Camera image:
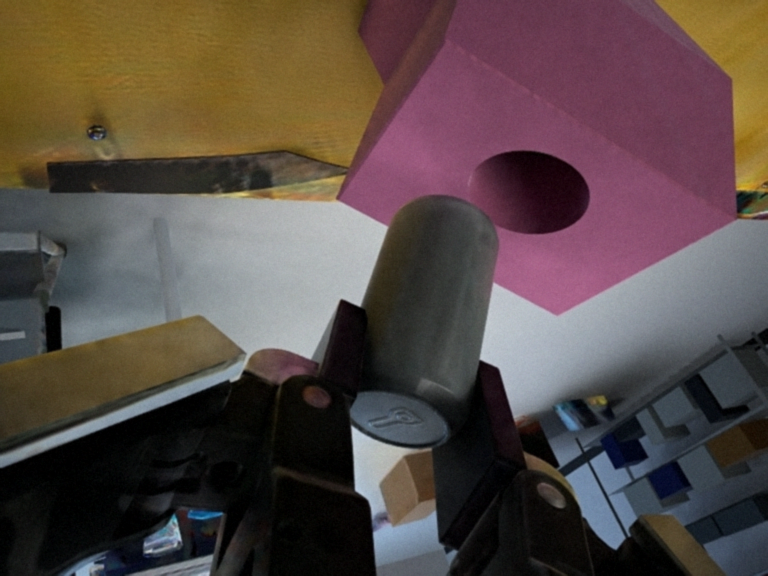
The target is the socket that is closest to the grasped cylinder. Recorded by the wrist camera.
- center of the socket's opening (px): x=527, y=195
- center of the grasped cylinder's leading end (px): x=444, y=234
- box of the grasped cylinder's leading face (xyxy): [391, 192, 499, 271]
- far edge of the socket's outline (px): x=515, y=232
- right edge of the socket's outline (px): x=587, y=208
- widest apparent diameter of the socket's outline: 122 px
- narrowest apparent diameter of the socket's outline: 83 px
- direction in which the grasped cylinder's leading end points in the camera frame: [0.24, -0.75, 0.62]
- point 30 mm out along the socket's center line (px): x=508, y=284
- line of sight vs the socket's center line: 47°
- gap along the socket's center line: 21 mm
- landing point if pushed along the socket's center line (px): x=461, y=176
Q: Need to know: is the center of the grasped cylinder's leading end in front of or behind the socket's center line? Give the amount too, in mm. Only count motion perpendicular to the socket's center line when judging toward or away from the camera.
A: 2 mm in front
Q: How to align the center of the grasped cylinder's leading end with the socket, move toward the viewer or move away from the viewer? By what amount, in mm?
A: 2 mm away
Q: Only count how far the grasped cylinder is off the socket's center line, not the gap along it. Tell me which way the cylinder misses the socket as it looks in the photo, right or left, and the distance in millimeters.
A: Left, 19 millimeters
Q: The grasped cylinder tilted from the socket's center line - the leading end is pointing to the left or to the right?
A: left
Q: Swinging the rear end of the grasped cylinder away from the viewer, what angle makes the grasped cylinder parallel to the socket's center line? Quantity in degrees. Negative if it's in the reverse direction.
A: 7
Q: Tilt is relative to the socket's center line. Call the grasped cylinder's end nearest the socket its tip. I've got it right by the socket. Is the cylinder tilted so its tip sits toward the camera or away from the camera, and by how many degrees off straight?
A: Tip away from the camera, 7°
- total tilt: 7°
